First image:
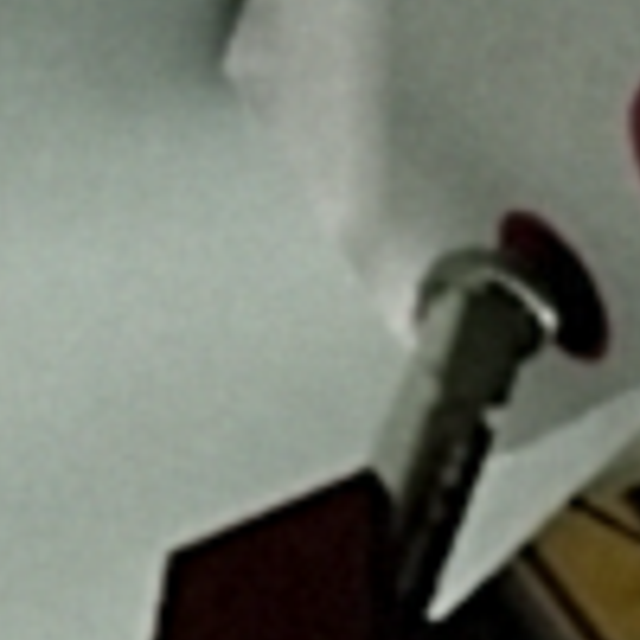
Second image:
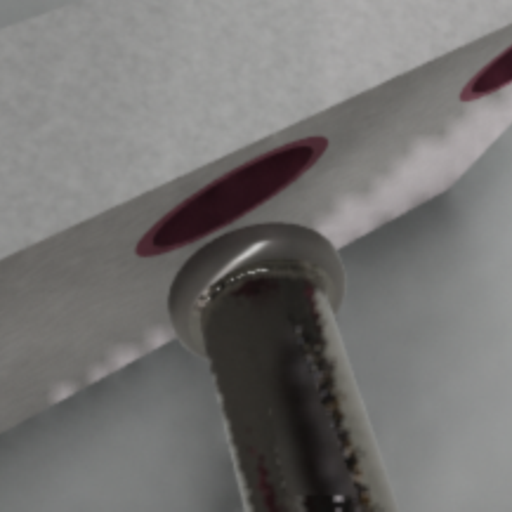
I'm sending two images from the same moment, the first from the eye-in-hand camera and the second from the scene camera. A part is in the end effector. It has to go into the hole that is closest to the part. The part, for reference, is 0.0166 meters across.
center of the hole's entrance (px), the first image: (551, 287)
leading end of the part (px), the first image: (491, 298)
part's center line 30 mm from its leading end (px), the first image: (411, 495)
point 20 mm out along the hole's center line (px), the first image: (415, 372)
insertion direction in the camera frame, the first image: [0.81, -0.49, 0.34]
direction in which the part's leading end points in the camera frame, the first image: [0.32, -0.68, 0.67]
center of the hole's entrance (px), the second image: (234, 196)
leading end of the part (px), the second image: (255, 282)
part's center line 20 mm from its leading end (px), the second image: (303, 445)
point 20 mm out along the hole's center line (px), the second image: (343, 370)
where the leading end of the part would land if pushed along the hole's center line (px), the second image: (213, 213)
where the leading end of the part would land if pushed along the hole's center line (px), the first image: (545, 265)
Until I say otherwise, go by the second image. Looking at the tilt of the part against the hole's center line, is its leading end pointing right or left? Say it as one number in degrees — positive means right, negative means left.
10
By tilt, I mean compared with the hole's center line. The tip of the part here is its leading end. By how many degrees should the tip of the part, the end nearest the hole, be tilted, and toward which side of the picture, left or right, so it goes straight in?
10° to the left
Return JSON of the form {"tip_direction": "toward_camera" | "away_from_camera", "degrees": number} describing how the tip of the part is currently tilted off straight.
{"tip_direction": "away_from_camera", "degrees": 35}
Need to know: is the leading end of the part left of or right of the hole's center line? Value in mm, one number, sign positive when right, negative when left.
-3
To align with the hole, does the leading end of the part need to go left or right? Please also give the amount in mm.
right, 3 mm
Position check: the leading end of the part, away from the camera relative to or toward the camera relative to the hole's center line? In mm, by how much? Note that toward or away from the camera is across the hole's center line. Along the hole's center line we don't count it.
away, 2 mm
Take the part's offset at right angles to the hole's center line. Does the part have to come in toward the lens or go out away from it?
in
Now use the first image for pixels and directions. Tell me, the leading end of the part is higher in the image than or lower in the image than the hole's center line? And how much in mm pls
higher, 3 mm
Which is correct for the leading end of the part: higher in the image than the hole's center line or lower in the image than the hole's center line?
higher
